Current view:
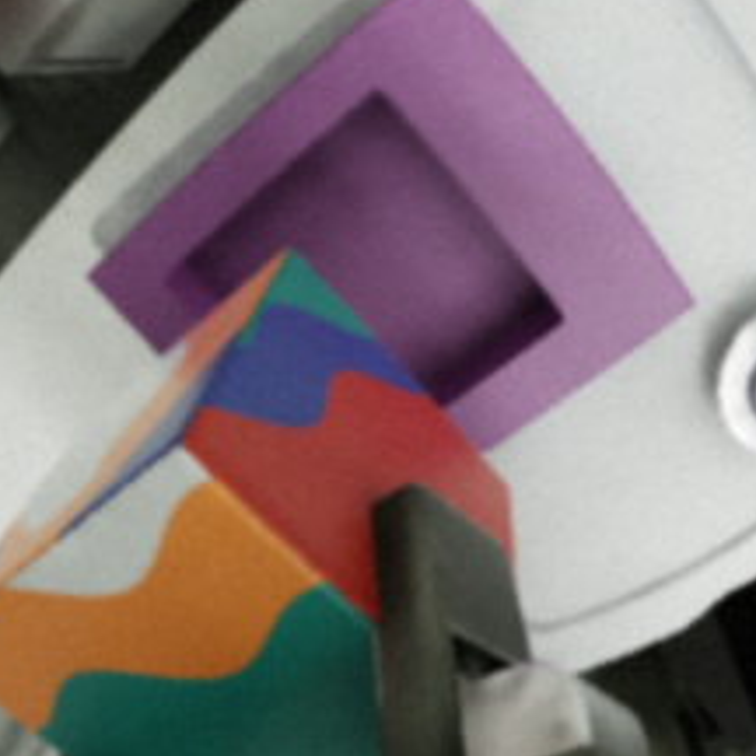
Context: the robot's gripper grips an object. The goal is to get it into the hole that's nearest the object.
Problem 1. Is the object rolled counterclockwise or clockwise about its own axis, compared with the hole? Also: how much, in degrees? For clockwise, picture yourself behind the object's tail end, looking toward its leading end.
Counterclockwise, 1 degree

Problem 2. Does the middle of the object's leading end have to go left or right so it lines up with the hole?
Right

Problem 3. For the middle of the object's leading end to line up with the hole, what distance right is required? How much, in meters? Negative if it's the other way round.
0.0044

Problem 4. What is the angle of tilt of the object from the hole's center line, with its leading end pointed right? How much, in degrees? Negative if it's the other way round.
0

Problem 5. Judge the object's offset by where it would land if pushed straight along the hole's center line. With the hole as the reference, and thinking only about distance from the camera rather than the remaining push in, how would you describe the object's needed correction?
Closer to the camera

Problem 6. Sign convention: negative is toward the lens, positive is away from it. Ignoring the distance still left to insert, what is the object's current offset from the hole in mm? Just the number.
20.5

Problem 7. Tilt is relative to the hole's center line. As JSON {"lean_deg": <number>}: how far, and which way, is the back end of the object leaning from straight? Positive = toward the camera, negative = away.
{"lean_deg": -5}

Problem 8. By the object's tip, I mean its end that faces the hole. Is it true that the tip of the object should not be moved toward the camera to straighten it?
Yes

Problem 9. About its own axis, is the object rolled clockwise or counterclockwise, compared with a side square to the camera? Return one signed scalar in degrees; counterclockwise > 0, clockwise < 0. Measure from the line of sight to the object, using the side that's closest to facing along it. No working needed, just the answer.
-31

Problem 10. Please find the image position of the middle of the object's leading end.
(286, 460)

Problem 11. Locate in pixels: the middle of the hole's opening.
(361, 296)

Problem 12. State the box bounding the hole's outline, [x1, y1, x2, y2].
[159, 85, 567, 478]

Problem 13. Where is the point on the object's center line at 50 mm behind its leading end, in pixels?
(213, 675)

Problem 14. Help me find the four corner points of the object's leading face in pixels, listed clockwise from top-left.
(76, 433), (291, 242), (513, 486), (282, 620)

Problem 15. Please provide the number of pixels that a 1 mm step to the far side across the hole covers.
4.5

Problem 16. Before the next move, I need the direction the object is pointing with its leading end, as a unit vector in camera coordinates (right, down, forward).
[0.17, -0.49, 0.86]

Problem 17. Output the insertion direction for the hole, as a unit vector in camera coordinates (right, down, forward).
[0.15, -0.41, 0.90]

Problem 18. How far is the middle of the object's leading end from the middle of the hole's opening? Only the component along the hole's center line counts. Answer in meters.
0.0392 m

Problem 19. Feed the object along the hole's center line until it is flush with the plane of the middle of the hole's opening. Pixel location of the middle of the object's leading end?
(315, 375)
